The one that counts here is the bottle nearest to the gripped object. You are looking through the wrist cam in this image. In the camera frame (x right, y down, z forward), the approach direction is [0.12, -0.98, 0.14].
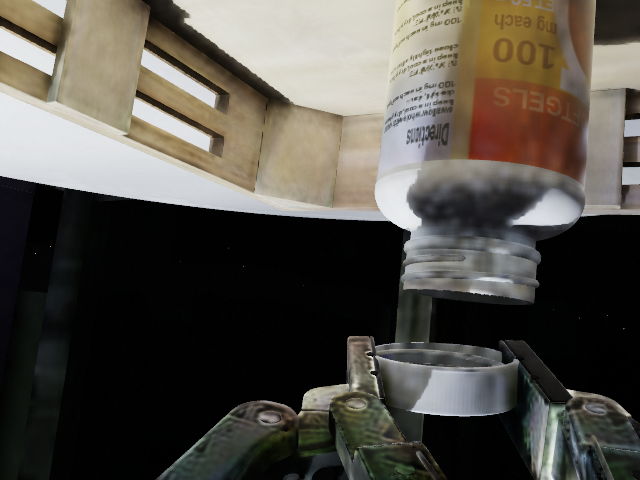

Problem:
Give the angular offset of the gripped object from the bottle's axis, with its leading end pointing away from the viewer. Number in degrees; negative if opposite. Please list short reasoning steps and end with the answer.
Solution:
If it were straight, the gripped object would be seen about 91° from end-on
It's seen about 99° from end-on
Its rear end leans 99 - 91 = 8° away from the viewer, so its leading end points toward the viewer
Final answer: -8

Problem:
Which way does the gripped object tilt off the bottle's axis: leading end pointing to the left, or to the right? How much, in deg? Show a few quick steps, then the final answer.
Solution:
Leading end at [441, 353]
10 mm back along its center line: [440, 390]
If it were straight, that would be at [437, 391]
The difference has a component of 2.5 px to the right
At about 3.8 px/mm, that's 2.5 / 3.8 = 0.7 mm
Its rear end leans asin(0.7 / 10) = 4° that way, so its leading end points to the left
Final answer: Left, 4 degrees

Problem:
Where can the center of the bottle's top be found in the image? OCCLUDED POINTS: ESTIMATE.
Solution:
[466, 297]

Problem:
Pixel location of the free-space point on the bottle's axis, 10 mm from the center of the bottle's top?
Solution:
[463, 333]

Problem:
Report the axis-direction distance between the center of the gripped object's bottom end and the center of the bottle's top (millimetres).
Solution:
16.0 mm

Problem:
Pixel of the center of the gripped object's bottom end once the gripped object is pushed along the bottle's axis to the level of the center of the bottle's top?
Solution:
[446, 295]

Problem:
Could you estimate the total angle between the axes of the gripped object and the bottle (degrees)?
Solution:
9 degrees
